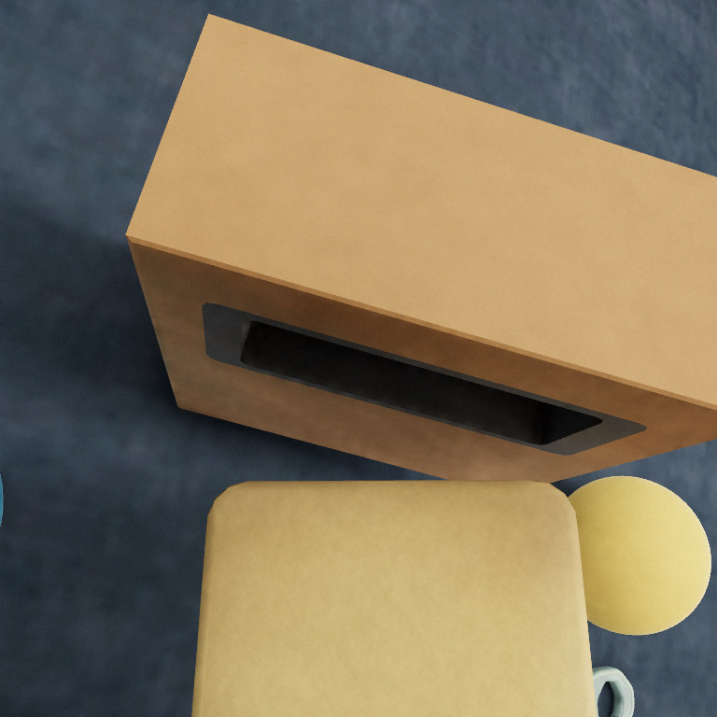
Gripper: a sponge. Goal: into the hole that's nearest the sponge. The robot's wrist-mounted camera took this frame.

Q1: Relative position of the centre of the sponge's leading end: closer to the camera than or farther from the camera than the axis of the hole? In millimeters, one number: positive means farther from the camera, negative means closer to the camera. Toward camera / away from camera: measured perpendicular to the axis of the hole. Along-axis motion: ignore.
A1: 3.0

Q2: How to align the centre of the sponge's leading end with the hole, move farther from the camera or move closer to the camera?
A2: closer

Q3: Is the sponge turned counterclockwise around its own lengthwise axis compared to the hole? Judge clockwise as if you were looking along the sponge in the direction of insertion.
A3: yes

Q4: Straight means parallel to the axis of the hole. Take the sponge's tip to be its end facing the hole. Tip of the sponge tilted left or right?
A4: Left

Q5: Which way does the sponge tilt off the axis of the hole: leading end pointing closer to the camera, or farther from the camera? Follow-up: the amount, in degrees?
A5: 2 deg farther

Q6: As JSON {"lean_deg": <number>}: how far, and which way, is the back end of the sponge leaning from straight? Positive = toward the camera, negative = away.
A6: {"lean_deg": 2}
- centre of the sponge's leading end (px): [389, 491]
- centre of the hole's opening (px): [410, 389]
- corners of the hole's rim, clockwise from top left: [242, 317], [608, 420], [541, 446], [239, 363]
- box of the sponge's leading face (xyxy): [224, 477, 557, 503]
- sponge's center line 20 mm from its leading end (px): [390, 592]
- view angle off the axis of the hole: 73 deg
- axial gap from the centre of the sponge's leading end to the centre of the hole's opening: 21.7 mm
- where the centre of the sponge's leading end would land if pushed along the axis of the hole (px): [411, 393]
